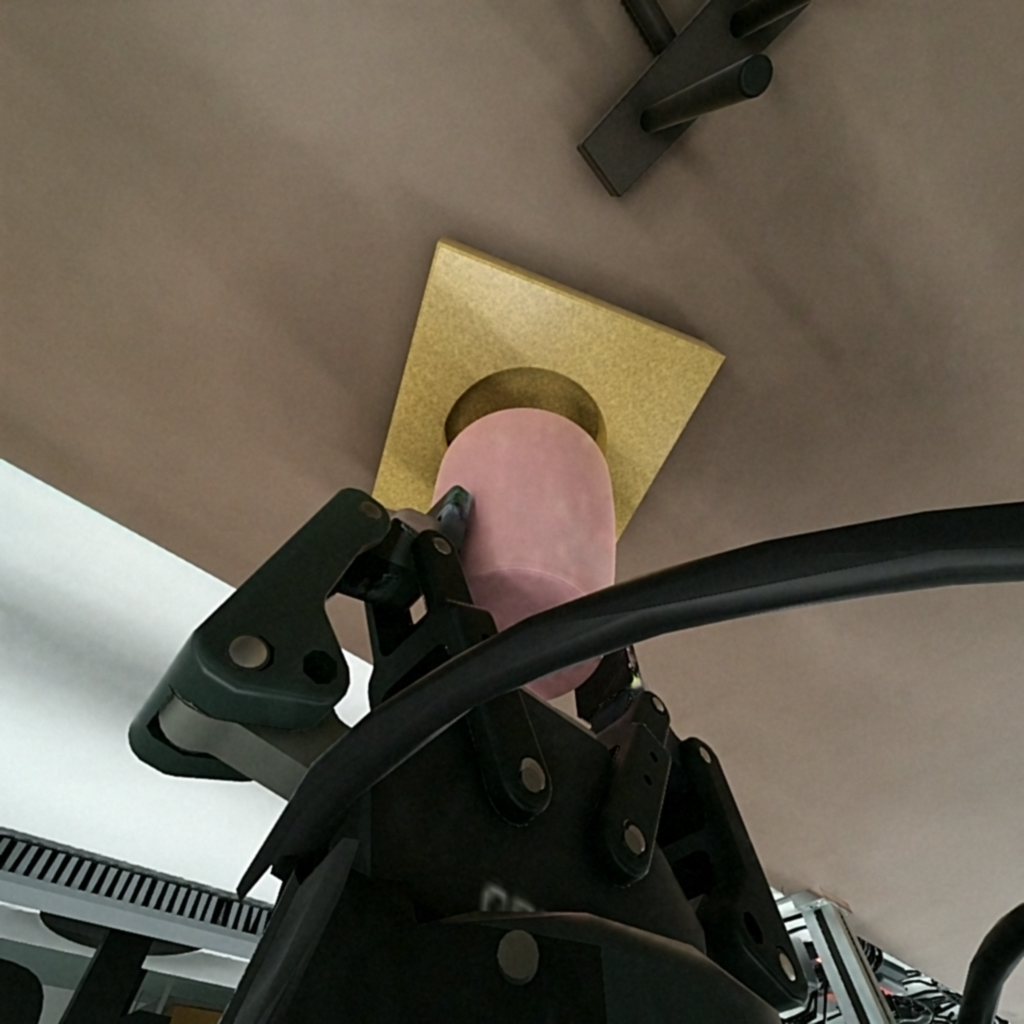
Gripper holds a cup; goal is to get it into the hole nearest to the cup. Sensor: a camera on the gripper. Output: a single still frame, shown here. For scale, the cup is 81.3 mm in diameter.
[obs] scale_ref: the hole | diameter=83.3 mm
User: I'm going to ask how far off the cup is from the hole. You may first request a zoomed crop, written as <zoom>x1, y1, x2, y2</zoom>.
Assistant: <zoom>330, 280, 750, 700</zoom>
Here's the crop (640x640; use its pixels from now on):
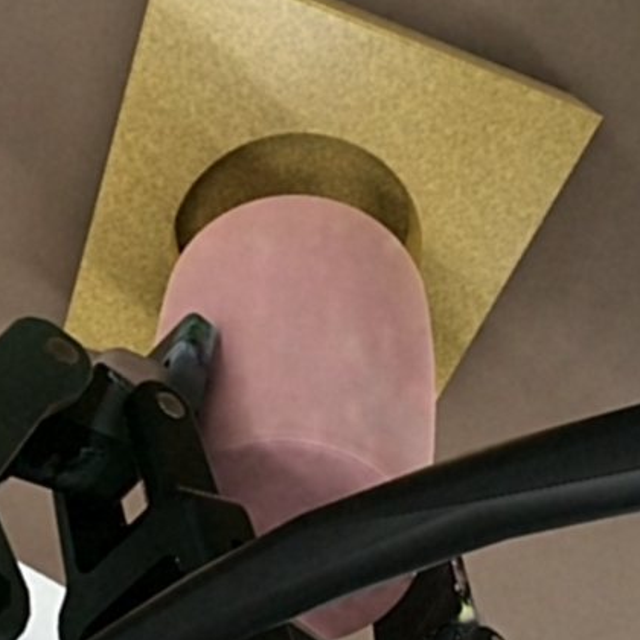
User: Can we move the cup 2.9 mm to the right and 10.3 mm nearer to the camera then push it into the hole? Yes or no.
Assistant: No. Swing the cup's back end 4° to the right and 6° further from the camera, pivoting on its leading end. Then make that move, and guide it straight in.
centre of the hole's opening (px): (296, 258)
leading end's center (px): (295, 321)
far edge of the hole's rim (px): (308, 362)
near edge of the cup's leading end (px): (280, 194)
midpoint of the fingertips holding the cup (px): (298, 421)
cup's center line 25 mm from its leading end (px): (293, 359)
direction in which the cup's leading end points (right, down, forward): [0.04, -0.46, 0.89]
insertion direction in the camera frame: [-0.04, -0.54, 0.84]
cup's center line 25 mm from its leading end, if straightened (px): (300, 366)
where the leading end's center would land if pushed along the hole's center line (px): (291, 286)
